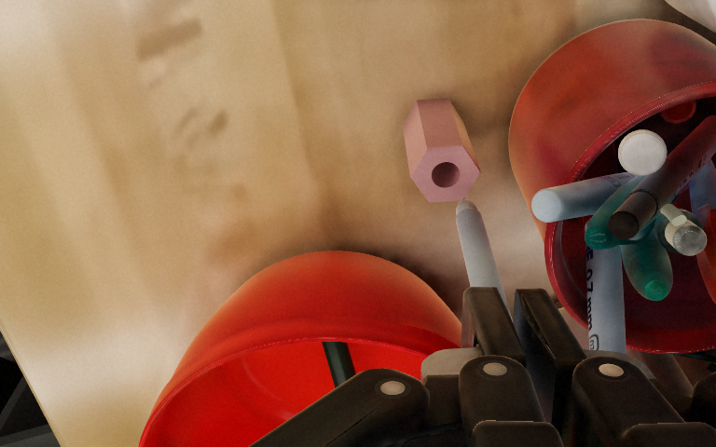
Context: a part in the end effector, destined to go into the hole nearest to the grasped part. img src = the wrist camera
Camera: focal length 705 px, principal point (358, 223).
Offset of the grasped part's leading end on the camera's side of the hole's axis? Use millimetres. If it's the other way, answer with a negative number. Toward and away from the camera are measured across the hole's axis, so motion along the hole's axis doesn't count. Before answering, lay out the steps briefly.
Leading end at (463, 198), hole at (445, 175)
Gap along the axis ≈ 3.7 mm
Pushed straight in, it lands at (461, 192)
Its miss has a component of 21.6 px away from the camera
Scale that way ≈ 2.7 px/mm
Offset = 21.6 / 2.7 = 8.0 mm
Answer: -8.0
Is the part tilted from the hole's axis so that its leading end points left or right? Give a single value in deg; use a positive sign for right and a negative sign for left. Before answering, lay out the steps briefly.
Leading end at (463, 198)
30 mm back along its center line: (476, 246)
If it were straight, that would be at (477, 246)
The difference has a component of 1.1 px left
At about 3.51 px/mm, that's 1.1 / 3.51 = 0.3 mm
Its rear end leans asin(0.3 / 30) = 1° that way, so its leading end points right
Answer: 1
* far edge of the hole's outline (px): (448, 187)
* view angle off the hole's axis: 27 degrees
